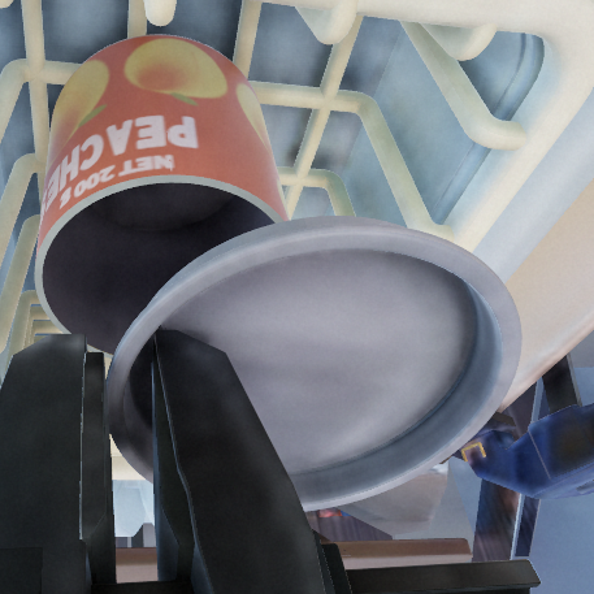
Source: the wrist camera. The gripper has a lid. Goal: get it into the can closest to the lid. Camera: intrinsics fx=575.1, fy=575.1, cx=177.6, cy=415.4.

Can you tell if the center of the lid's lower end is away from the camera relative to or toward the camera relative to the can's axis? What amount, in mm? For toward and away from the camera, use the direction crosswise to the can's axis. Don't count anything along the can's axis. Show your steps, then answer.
Leading end at [296, 371], can at [168, 288]
Gap along the axis ≈ 42.2 mm
Pushed straight in, it lands at [262, 207]
Its miss has a component of 64.5 px toward the camera
Scale that way ≈ 3.31 px/mm
Offset = 64.5 / 3.31 = 19.5 mm
Answer: Toward, 19.5 mm
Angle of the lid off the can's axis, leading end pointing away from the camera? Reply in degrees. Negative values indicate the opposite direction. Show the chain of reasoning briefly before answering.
Leading end at [296, 371]
10 mm back along its center line: [308, 415]
If it were straight, that would be at [307, 421]
The difference has a component of 5.2 px toward the camera
At about 3.05 px/mm, that's 5.2 / 3.05 = 1.7 mm
Its rear end leans asin(1.7 / 10) = 10° that way, so its leading end points away from the camera
Answer: +10
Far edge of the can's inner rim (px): [185, 360]
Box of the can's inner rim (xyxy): [42, 181, 292, 362]
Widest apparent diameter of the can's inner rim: 251 px
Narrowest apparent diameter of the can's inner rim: 178 px
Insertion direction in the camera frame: [-0.07, -0.86, 0.51]
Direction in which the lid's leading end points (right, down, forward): [-0.05, -0.76, 0.65]
